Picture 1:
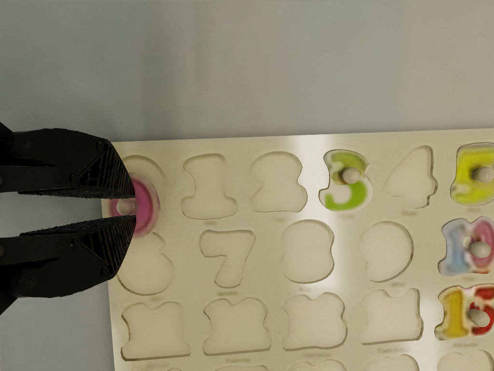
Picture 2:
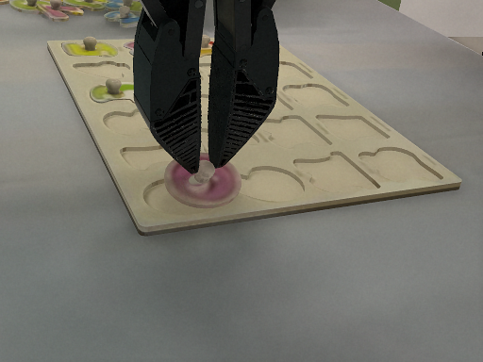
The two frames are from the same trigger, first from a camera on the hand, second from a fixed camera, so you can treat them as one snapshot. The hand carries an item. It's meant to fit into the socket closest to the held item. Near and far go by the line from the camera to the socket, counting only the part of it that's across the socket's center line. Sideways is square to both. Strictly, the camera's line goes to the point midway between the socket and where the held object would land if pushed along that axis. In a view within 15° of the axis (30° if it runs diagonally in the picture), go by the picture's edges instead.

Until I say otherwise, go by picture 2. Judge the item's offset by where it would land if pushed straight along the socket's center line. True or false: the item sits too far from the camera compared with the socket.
True
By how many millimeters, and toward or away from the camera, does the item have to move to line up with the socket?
3.4 mm toward the camera.
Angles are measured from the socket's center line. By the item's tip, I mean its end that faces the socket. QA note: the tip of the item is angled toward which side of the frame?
Left
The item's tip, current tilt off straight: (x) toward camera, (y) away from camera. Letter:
y
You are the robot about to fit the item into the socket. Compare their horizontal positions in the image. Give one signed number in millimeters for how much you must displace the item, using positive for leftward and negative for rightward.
+10.6 mm
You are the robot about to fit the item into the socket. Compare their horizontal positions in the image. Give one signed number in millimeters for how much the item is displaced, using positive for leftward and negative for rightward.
-10.6 mm
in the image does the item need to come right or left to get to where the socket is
left
